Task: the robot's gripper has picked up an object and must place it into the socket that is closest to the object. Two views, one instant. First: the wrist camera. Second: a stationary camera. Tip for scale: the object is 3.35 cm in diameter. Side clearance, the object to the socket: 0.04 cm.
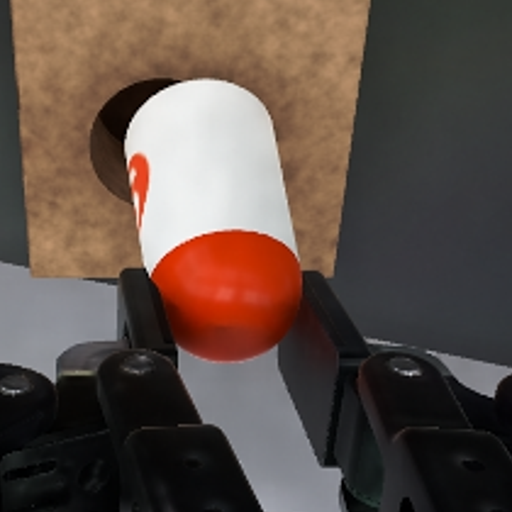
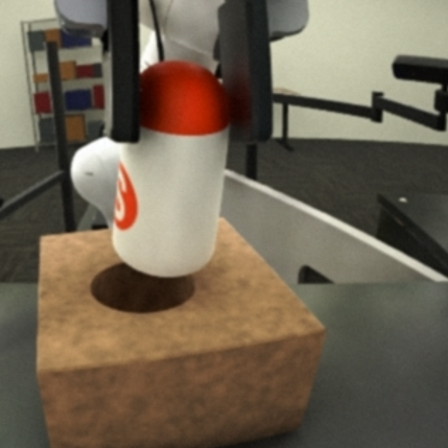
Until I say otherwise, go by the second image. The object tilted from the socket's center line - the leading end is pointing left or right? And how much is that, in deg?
Left, 6°

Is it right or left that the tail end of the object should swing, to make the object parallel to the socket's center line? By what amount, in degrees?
Left, 6°

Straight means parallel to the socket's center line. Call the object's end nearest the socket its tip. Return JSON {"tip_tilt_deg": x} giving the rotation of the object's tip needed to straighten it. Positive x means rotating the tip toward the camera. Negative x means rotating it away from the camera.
{"tip_tilt_deg": 14}

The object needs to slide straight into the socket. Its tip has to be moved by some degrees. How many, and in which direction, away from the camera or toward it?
14 degrees, toward the camera.

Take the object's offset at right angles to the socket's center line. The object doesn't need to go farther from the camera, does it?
No, it doesn't.

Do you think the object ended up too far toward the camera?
No
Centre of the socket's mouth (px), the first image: [159, 146]
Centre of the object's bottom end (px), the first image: [197, 135]
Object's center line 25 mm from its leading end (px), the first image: [210, 209]
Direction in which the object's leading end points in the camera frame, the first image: [-0.02, -0.71, 0.70]
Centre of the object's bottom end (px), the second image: [162, 246]
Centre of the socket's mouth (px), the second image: [143, 284]
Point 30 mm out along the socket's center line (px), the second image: [140, 195]
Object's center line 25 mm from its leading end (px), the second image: [170, 180]
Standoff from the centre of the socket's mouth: 9 mm
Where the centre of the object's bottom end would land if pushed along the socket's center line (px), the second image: [163, 271]
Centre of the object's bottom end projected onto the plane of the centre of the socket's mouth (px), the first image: [194, 120]

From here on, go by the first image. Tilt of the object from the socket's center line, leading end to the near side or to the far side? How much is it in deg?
Near side, 15°

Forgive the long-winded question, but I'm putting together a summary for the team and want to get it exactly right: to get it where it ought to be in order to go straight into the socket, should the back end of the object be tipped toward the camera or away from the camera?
Toward
